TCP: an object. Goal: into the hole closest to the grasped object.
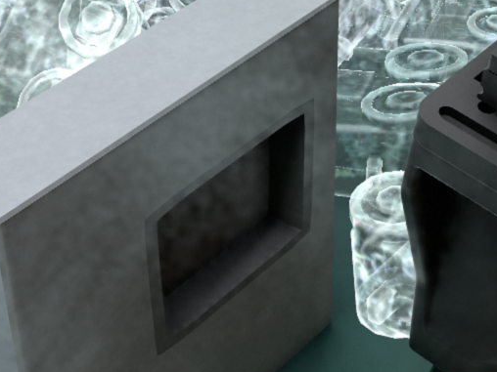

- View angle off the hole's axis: 59°
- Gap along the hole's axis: 24.3 mm
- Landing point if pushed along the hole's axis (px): (313, 173)
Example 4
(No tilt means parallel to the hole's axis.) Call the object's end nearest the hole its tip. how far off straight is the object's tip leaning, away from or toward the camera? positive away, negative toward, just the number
+3°
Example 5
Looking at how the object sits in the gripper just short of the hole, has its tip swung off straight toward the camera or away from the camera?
Its tip has swung 3° away from the camera.
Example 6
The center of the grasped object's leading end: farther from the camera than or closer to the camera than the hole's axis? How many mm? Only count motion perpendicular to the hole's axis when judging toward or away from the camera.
Farther, 23.2 mm
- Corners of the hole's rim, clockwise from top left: (156, 218), (304, 109), (304, 230), (166, 344)
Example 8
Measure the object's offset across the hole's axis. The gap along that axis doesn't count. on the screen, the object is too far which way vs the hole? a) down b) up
b
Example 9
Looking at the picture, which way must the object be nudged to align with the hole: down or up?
Down
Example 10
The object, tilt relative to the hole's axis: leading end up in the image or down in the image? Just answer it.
Down
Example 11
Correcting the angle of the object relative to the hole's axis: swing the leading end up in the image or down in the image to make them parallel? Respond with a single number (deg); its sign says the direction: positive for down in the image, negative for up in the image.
-2
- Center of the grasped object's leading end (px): (394, 210)
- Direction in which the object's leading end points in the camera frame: [-0.77, -0.34, 0.54]
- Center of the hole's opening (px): (236, 224)
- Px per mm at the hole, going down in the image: 4.3
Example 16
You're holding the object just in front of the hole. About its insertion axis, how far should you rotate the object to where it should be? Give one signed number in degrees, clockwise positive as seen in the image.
+2°
